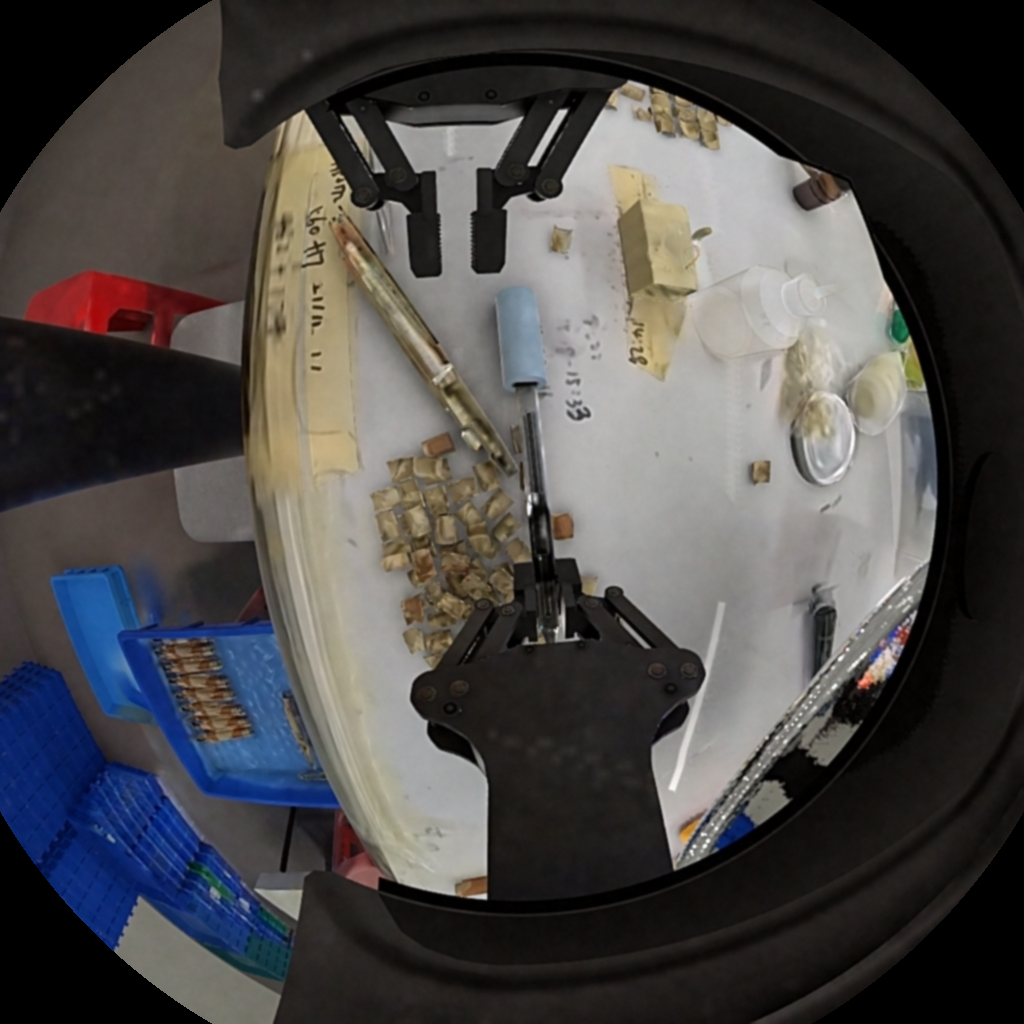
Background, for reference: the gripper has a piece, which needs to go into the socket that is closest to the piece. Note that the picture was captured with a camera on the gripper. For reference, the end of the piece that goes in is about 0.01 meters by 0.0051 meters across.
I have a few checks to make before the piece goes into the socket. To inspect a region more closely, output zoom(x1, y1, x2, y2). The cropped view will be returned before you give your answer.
zoom(500, 360, 600, 460)
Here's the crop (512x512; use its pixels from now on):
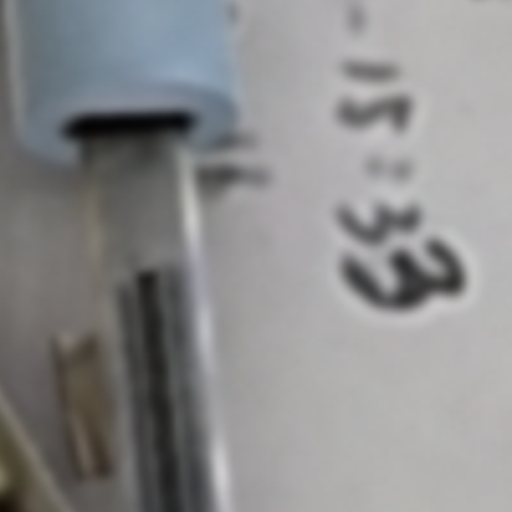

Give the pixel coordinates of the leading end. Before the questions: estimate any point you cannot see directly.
(133, 144)

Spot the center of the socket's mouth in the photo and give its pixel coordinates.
(129, 125)

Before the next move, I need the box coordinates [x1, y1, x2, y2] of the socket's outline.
[67, 111, 191, 140]

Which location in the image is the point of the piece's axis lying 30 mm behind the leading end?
(167, 460)

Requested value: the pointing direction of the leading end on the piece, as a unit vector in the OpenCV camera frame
[-0.09, -0.99, 0.08]

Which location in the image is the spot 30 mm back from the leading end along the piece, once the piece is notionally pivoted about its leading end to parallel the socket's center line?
(166, 459)

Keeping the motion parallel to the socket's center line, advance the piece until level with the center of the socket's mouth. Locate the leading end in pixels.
(132, 134)

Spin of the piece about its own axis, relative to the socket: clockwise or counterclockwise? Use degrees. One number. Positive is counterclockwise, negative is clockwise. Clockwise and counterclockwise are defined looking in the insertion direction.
11

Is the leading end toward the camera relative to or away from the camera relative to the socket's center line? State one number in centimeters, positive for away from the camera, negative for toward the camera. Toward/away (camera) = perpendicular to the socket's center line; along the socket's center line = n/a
0.2

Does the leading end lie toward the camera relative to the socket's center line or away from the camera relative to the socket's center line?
away
